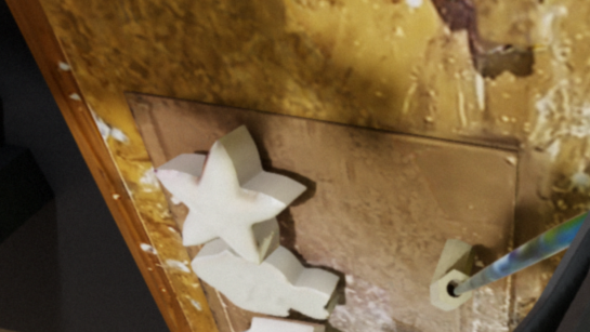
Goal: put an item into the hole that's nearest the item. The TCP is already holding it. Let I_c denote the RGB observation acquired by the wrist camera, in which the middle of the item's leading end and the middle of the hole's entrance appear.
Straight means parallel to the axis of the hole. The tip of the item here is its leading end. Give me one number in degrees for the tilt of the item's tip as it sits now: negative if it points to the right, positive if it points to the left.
+5°
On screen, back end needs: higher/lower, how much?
Lower, 3°
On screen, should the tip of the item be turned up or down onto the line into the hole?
up
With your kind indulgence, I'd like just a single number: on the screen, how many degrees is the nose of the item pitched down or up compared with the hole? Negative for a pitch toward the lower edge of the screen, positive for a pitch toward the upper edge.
-3°
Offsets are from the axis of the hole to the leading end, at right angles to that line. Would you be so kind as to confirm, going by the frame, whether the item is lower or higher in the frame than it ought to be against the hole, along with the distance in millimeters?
Lower, 1.5 mm
